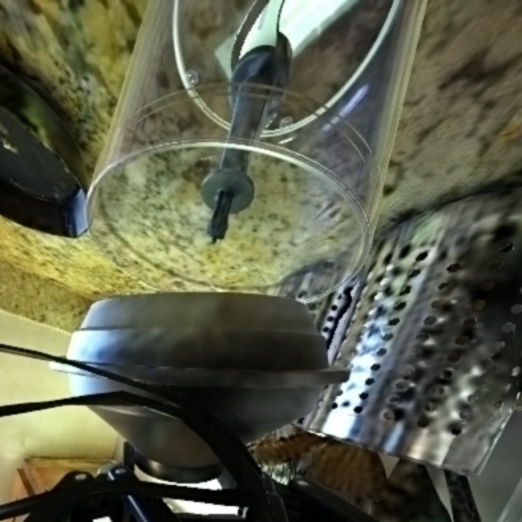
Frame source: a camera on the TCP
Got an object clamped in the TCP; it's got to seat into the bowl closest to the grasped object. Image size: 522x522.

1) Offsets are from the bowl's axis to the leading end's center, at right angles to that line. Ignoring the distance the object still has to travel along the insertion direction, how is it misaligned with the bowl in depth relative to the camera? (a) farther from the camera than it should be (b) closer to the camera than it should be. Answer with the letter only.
b

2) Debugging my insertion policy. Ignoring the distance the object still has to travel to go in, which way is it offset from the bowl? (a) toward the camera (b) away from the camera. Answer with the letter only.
a

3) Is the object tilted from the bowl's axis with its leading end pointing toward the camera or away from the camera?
Toward

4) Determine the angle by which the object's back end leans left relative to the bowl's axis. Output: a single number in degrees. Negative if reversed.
-12

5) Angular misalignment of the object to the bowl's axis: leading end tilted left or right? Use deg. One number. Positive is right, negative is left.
-12
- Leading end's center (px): (191, 311)
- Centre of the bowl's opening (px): (209, 261)
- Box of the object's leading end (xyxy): [90, 290, 309, 321]
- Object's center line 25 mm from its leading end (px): (187, 361)
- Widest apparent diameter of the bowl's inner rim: 273 px
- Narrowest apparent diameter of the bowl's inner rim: 162 px
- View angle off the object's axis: 83°

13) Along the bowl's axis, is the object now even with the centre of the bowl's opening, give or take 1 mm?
No
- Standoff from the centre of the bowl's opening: 30.4 mm
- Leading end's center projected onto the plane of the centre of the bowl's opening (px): (209, 248)
